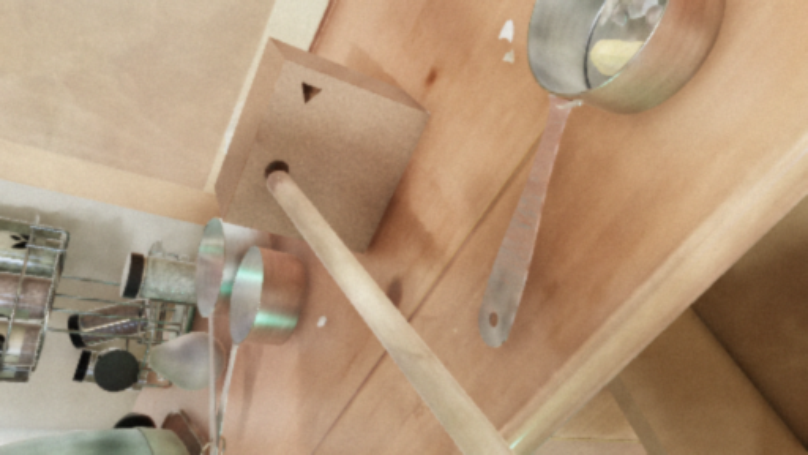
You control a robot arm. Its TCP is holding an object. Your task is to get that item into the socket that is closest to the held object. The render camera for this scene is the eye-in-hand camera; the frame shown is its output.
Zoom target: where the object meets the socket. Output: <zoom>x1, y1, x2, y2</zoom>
<zoom>200, 110, 360, 270</zoom>
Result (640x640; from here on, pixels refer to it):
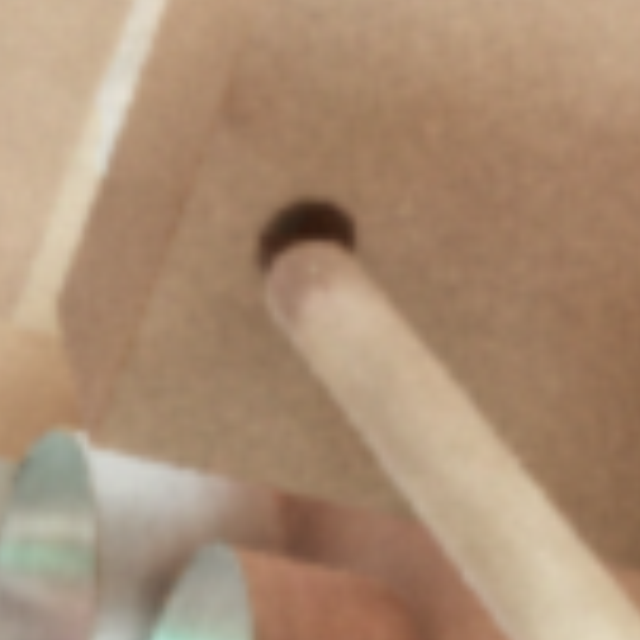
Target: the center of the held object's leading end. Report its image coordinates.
(302, 273)
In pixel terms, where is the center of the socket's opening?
(308, 248)
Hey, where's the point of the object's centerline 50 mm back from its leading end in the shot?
(469, 492)
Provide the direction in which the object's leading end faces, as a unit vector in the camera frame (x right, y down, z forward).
[-0.50, -0.52, 0.69]
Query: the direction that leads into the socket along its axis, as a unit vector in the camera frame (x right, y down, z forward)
[-0.35, -0.49, 0.80]
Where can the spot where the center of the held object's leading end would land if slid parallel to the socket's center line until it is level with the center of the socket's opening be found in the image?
(274, 206)
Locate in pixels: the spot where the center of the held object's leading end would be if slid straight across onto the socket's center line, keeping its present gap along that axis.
(338, 316)
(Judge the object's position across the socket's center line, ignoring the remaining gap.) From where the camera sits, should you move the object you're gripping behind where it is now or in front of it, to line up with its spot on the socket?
Behind
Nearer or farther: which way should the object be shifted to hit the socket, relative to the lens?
Farther
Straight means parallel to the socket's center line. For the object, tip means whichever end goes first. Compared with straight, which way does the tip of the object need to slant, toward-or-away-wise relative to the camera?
Away from the camera
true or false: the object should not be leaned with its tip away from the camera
false
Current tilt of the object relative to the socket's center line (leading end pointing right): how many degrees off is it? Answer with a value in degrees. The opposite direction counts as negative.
-8
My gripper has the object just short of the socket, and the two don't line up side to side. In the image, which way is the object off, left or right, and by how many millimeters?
Left, 1.9 mm
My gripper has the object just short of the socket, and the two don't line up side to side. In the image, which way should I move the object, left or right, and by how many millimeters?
Right, 1.9 mm
